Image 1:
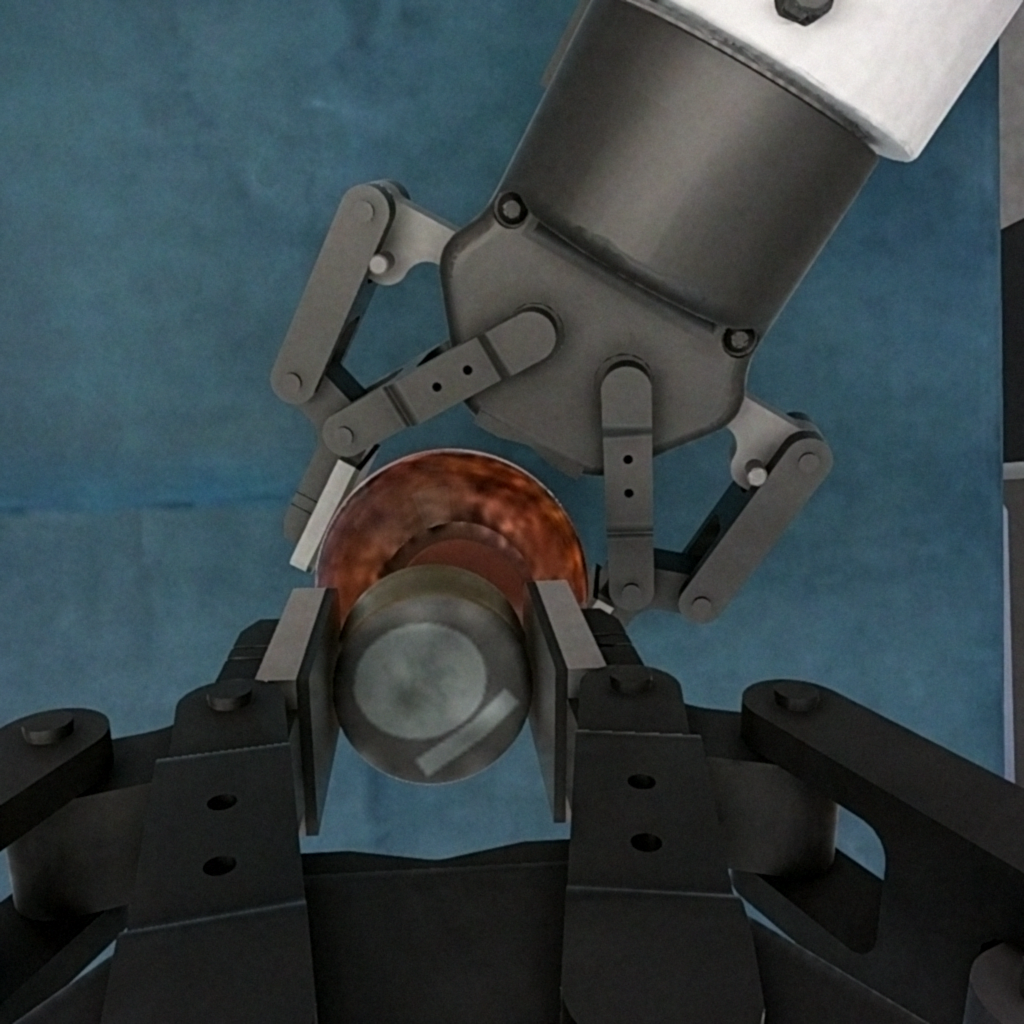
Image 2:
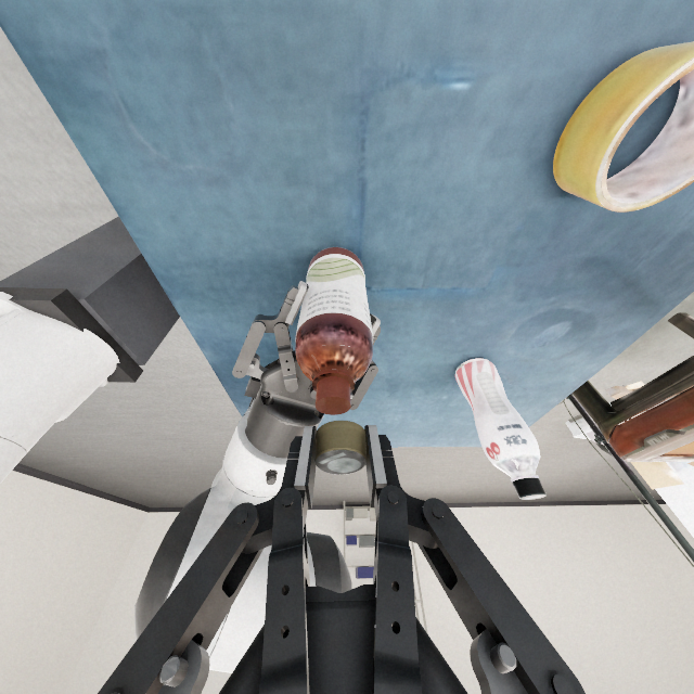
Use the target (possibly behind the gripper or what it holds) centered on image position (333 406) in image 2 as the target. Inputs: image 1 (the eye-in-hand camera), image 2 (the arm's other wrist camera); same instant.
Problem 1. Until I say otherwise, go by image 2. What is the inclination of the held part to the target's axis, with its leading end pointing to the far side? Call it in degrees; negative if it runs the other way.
+8
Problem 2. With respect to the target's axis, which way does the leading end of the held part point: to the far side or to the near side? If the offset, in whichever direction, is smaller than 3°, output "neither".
Far side
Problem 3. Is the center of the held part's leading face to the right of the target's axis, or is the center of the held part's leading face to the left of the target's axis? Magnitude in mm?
5.4 mm right
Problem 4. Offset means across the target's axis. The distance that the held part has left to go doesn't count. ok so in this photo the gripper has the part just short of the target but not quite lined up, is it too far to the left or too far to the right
too far to the right
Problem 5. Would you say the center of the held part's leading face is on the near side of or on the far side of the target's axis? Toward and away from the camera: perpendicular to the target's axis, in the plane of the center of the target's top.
Near side
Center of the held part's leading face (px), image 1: x=432, y=656
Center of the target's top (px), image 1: x=460, y=608
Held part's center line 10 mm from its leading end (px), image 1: x=433, y=675
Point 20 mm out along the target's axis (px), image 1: x=465, y=619
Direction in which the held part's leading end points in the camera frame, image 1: [-0.09, -0.14, 0.99]
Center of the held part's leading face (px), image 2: x=340, y=434
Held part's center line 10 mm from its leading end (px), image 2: x=340, y=450
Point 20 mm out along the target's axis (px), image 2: x=332, y=434
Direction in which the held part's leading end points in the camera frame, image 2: [-0.02, -0.62, 0.78]
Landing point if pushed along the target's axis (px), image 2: x=341, y=402
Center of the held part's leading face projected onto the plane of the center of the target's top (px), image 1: x=431, y=638
